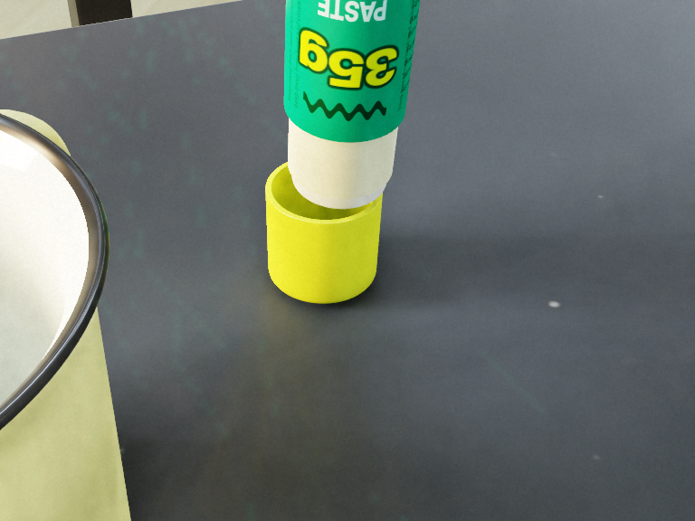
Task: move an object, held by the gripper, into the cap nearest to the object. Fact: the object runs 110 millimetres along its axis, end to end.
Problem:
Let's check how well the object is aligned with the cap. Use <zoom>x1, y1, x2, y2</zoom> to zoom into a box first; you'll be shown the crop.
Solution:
<zoom>170, 0, 470, 300</zoom>
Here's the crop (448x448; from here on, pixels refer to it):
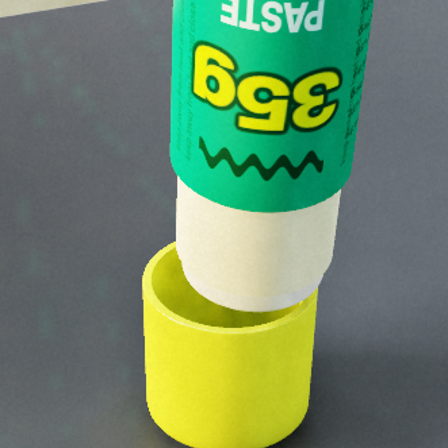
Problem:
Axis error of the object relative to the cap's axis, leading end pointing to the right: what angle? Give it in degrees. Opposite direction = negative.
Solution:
-2
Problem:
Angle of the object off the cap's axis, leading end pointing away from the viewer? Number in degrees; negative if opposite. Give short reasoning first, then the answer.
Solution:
If it were straight, the object would be seen about 55° from end-on
It's seen about 50° from end-on
Its top leans 55 - 50 = 5° toward the viewer, so its leading end points away from the viewer
Answer: 5
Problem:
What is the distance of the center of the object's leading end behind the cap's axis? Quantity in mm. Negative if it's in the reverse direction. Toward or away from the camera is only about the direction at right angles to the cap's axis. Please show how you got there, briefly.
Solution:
Leading end at (252, 266), cap at (230, 279)
Gap along the axis ≈ 2.0 mm
Pushed straight in, it lands at (252, 276)
Its miss has a component of 4.3 px away from the viewer
Scale that way ≈ 3.35 px/mm
Offset = 4.3 / 3.35 = 1.3 mm
Answer: 1.3
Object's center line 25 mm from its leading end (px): (261, 149)
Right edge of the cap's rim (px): (309, 282)
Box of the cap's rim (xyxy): [150, 235, 309, 328]
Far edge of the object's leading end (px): (253, 222)
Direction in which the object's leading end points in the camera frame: [-0.06, 0.70, 0.71]
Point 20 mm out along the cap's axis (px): (232, 181)
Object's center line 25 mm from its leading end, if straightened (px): (257, 141)
